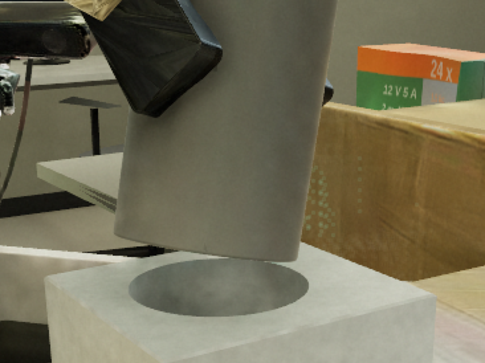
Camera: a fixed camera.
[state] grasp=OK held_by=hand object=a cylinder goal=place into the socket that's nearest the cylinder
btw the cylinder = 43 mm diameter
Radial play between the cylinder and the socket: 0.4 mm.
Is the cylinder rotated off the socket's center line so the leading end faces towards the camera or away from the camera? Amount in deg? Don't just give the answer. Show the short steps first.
If it were straight, the cylinder would be seen about 74° from end-on
It's seen about 86° from end-on
Its tail end leans 86 - 74 = 12° away from the camera, so its leading end points towards the camera
=> Towards, 12°
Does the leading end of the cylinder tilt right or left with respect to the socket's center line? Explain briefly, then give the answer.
Leading end at (205, 247)
50 mm back along its center line: (237, 26)
If it were straight, that would be at (199, 20)
The difference has a component of 38.5 px right
At about 4.58 px/mm, that's 38.5 / 4.58 = 8.4 mm
Its tail end leans asin(8.4 / 50) = 10° that way, so its leading end points left
=> Left
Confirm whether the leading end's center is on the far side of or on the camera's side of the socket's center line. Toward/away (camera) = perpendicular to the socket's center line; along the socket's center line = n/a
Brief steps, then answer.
Leading end at (205, 247), socket at (218, 285)
Gap along the axis ≈ 11.4 mm
Pushed straight in, it lands at (206, 293)
Its miss has a component of 8.4 px towards the camera
Scale that way ≈ 1.36 px/mm
Offset = 8.4 / 1.36 = 6.2 mm
=> Camera's side
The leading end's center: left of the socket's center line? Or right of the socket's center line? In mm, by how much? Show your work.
Leading end at (205, 247), socket at (218, 285)
Gap along the axis ≈ 11.4 mm
Pushed straight in, it lands at (206, 293)
Its miss has a component of 12.1 px left
Scale that way ≈ 4.18 px/mm
Offset = 12.1 / 4.18 = 2.9 mm
=> Left, 2.9 mm
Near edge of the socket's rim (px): (219, 316)
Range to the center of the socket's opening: 22.3 cm
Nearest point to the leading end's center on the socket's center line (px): (217, 239)
